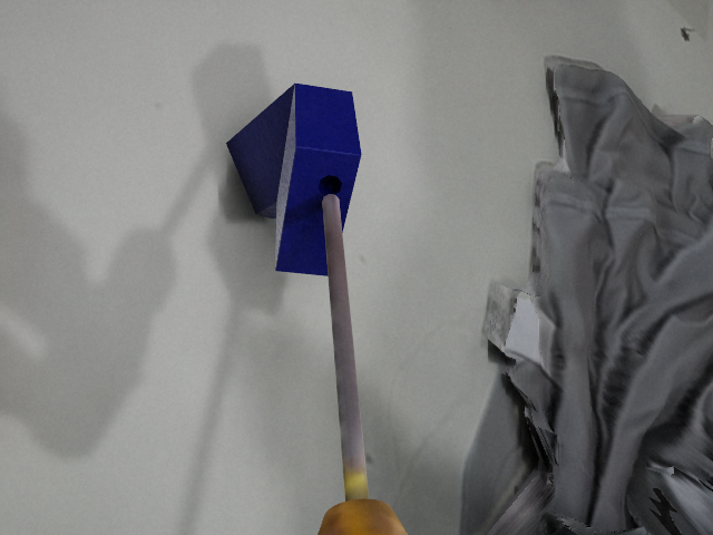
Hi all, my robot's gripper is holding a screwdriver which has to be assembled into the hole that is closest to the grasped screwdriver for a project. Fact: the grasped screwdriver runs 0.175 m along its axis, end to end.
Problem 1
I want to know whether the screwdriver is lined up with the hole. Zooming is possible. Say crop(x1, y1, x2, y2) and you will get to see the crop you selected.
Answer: crop(240, 130, 390, 280)
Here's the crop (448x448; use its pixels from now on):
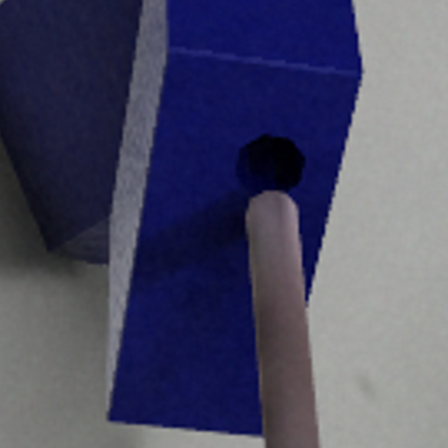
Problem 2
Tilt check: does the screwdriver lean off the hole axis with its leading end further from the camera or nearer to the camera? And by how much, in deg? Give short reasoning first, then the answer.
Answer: If it were straight, the screwdriver would be seen about 37° from end-on
It's seen about 43° from end-on
Its tail end leans 43 - 37 = 6° further from the camera, so its leading end points nearer to the camera
Final answer: 6° nearer
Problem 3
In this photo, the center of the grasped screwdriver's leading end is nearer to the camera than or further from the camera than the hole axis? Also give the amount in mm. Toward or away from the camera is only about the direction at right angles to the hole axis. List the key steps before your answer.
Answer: Leading end at (271, 210), hole at (270, 166)
Gap along the axis ≈ 2.4 mm
Pushed straight in, it lands at (270, 194)
Its miss has a component of 28.6 px further from the camera
Scale that way ≈ 8.84 px/mm
Offset = 28.6 / 8.84 = 3.2 mm
Final answer: 3.2 mm further
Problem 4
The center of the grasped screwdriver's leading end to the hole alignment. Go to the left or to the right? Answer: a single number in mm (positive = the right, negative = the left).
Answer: 0.2
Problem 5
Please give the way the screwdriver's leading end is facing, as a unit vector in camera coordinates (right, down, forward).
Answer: [-0.08, -0.75, 0.66]
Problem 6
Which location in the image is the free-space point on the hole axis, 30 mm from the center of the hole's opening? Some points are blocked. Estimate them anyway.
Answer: (287, 381)
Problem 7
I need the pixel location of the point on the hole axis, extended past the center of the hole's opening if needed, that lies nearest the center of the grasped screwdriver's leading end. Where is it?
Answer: (271, 181)
